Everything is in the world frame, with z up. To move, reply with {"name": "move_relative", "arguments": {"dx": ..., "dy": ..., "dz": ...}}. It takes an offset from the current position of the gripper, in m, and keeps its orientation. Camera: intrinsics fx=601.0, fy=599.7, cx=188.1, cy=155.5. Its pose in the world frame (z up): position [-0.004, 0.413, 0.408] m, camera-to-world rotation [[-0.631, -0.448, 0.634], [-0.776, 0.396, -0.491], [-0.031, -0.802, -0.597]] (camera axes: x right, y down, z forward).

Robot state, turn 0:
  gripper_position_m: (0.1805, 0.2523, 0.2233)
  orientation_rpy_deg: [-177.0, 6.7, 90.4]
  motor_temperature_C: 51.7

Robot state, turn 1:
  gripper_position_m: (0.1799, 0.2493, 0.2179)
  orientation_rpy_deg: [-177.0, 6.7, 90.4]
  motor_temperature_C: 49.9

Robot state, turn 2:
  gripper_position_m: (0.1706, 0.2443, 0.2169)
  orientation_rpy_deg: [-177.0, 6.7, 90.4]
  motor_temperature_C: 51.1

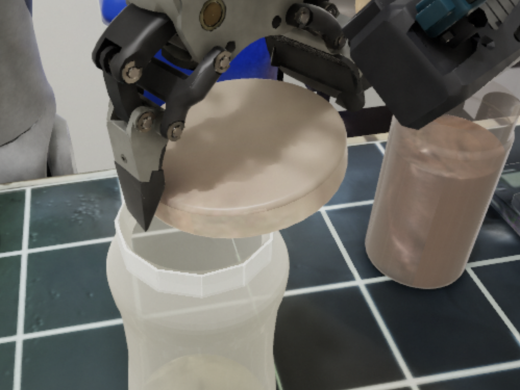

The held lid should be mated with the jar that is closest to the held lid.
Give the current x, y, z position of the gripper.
(0.1706, 0.2443, 0.2169)
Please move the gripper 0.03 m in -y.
{"name": "move_relative", "arguments": {"dx": 0.0000, "dy": -0.0300, "dz": 0.0000}}
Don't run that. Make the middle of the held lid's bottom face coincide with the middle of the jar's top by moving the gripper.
{"name": "move_relative", "arguments": {"dx": -0.0055, "dy": 0.0333, "dz": -0.0123}}
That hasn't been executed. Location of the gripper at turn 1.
(0.1799, 0.2493, 0.2179)
